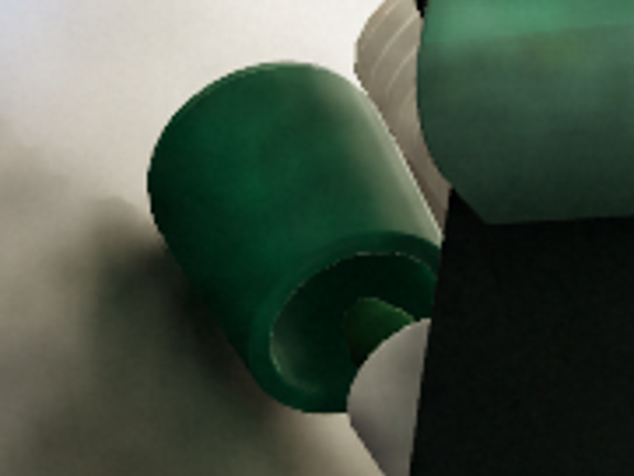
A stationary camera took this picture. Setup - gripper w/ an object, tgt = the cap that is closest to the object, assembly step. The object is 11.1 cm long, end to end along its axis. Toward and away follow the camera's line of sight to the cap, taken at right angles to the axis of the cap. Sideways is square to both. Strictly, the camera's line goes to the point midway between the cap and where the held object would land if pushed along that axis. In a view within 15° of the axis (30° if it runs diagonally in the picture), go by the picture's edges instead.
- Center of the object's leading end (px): (359, 313)
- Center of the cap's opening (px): (359, 327)
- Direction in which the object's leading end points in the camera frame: [-0.55, -0.62, 0.55]
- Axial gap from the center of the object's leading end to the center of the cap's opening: 3.5 mm
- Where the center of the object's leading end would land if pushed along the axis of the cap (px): (341, 287)
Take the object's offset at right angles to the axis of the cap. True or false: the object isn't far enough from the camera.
True
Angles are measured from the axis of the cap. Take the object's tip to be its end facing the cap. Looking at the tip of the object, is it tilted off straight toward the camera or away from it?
Toward
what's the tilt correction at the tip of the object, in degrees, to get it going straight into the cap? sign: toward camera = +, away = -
-12°
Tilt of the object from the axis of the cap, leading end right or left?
Left
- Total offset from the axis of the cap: 4.1 mm
